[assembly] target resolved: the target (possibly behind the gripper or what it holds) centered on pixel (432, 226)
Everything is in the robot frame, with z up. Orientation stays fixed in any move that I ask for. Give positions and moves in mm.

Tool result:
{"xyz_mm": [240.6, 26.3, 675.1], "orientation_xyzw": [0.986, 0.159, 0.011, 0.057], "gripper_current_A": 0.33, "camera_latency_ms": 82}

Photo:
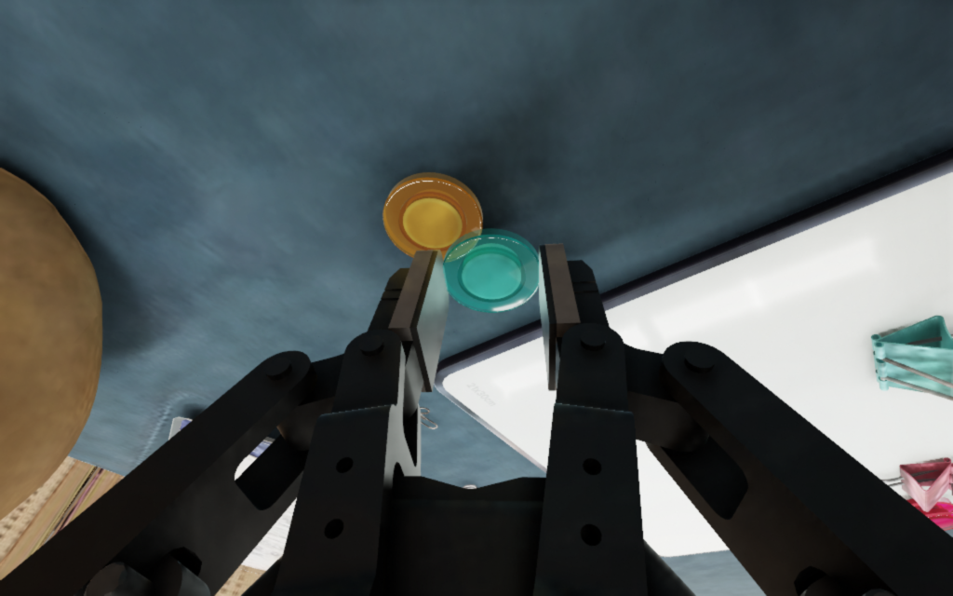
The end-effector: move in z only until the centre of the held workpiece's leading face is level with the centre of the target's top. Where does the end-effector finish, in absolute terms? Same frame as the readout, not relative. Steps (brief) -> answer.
Now at [240.6, 26.3, 675.1]
Move by [0.0, 0.0, -4.0]
x: 240.6 + 0.0 = 240.6
y: 26.3 + 0.0 = 26.3
z: 675.1 - 4.0 = 671.1
Answer: [240.6, 26.3, 671.1]
